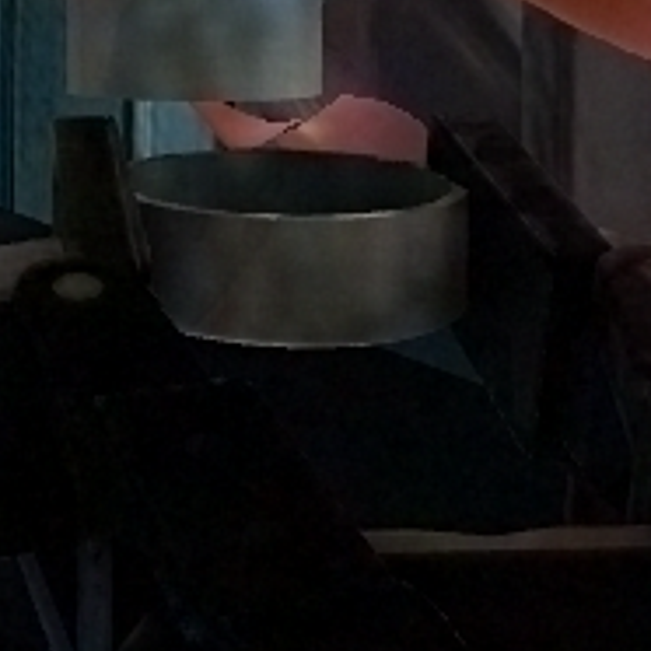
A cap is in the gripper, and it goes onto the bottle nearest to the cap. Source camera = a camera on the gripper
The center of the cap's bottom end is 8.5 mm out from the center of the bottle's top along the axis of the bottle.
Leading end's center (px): (282, 179)
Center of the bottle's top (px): (193, 92)
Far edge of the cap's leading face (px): (277, 148)
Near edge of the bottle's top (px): (189, 101)
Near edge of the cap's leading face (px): (289, 219)
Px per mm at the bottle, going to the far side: 0.6
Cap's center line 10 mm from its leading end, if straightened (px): (282, 270)
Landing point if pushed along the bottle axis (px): (282, 102)
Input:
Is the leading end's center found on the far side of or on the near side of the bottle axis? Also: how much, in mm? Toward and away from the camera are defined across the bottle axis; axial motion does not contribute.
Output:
Hard to tell from this view: probably between 30.0 mm to the near side and 6.0 mm to the near side. I'd look again from closer, or from another side.
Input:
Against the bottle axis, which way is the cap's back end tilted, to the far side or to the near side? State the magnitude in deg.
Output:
Far side, 4.0 deg
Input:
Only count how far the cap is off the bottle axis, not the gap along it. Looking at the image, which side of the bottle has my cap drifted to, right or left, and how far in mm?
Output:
Right, 10.2 mm
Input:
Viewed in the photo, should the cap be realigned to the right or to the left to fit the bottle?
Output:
Left
